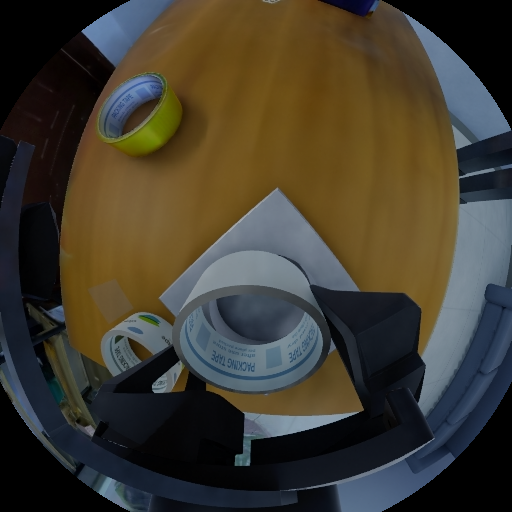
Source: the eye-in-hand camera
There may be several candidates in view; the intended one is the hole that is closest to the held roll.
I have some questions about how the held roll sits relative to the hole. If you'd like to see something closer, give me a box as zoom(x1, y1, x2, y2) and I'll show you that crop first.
zoom(150, 150, 410, 410)
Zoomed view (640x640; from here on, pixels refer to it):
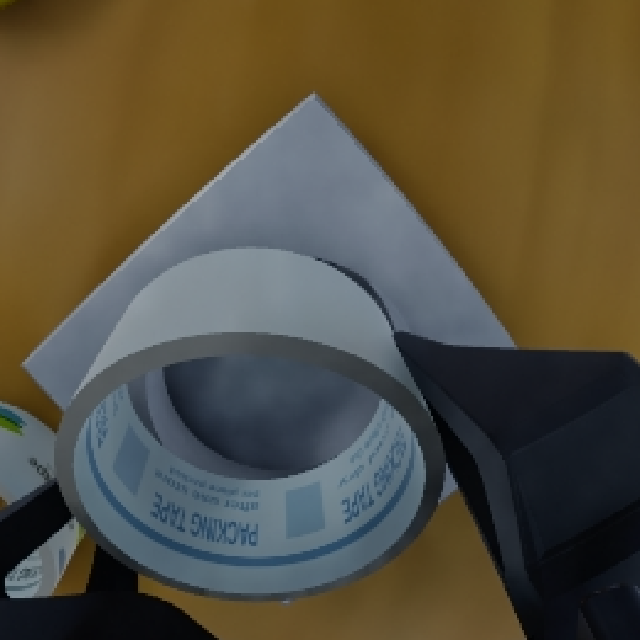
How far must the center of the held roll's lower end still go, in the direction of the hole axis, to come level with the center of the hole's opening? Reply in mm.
12.1 mm
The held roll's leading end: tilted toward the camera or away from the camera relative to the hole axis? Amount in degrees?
Toward, 13.1°
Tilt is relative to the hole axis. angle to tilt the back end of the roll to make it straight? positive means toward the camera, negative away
+13.1°
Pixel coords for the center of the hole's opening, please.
(284, 395)
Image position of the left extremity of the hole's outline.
(146, 397)
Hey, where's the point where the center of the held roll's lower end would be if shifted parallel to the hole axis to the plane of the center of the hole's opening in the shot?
(254, 374)
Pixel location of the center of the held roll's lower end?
(253, 388)
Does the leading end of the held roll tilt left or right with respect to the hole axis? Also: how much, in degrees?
Right, 1.3°
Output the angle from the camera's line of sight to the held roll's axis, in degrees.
34.8°
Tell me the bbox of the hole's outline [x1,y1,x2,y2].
[146, 255, 419, 508]
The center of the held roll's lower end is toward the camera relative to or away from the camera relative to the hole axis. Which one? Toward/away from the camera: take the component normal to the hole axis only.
Toward
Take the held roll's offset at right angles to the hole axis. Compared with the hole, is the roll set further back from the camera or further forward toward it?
Further forward
